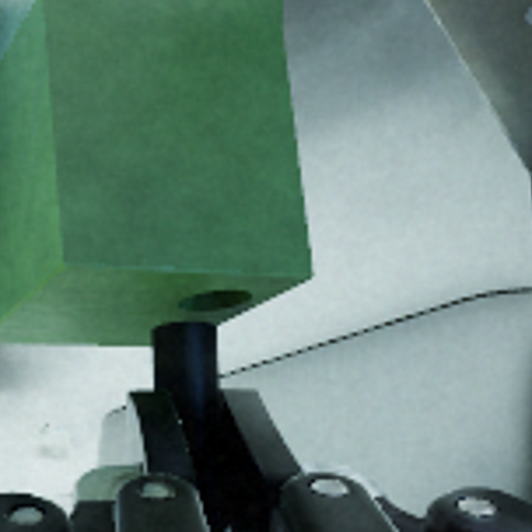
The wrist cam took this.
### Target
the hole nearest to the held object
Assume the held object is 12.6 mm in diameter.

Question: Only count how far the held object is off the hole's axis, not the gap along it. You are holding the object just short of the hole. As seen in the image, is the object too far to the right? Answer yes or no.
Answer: No
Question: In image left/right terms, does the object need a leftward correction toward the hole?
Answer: No
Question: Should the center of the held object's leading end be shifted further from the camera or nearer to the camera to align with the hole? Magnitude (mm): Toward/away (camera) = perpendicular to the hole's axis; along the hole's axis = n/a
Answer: Unclear from this view: somewhere between 11.0 mm nearer and 0.0 mm. I'd look again from closer, or from another side.
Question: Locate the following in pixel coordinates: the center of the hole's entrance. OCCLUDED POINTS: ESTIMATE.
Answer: (214, 301)
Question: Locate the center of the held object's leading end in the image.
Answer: (183, 328)
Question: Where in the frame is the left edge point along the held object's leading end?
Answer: (151, 330)
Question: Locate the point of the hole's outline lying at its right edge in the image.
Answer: (252, 296)
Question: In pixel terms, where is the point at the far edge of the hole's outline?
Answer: (215, 310)
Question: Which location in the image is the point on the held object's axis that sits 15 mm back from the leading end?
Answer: (187, 405)
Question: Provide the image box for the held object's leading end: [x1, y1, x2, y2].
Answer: [151, 320, 217, 336]
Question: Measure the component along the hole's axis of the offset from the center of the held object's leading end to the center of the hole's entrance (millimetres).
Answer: 3.3
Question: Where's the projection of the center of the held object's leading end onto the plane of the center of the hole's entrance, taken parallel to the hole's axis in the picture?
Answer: (182, 312)
